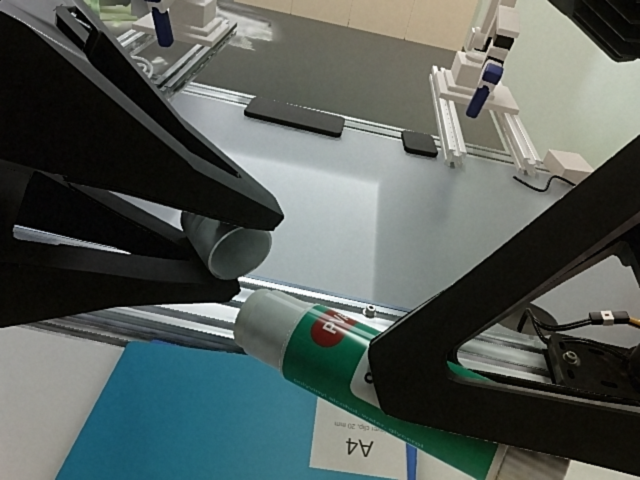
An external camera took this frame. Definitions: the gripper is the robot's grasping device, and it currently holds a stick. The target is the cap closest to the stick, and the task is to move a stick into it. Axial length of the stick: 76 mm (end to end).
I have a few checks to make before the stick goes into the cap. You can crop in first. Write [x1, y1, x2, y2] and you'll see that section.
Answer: [40, 110, 410, 480]
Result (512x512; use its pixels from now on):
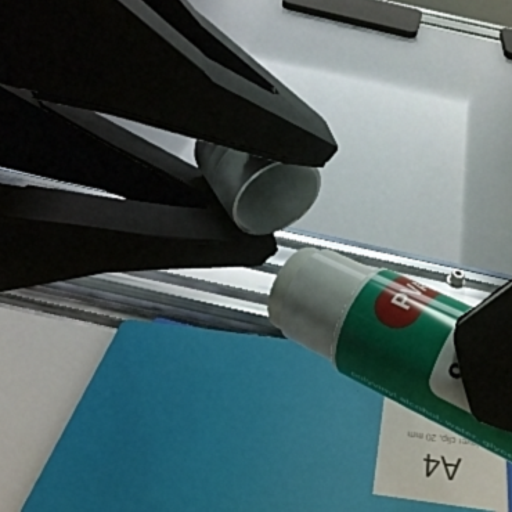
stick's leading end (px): (292, 285)
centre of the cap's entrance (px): (278, 197)
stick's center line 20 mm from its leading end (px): (385, 330)
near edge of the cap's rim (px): (261, 172)
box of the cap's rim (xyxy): [237, 161, 317, 231]
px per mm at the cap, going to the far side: 3.3
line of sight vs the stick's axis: 62°
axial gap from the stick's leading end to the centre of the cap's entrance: 19.0 mm
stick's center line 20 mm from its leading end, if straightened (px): (347, 368)
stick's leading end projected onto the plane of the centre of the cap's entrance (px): (248, 219)

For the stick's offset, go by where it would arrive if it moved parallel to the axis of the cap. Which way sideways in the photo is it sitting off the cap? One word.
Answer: left

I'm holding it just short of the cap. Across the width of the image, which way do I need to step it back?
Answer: To the right.

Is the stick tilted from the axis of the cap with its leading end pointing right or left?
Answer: left
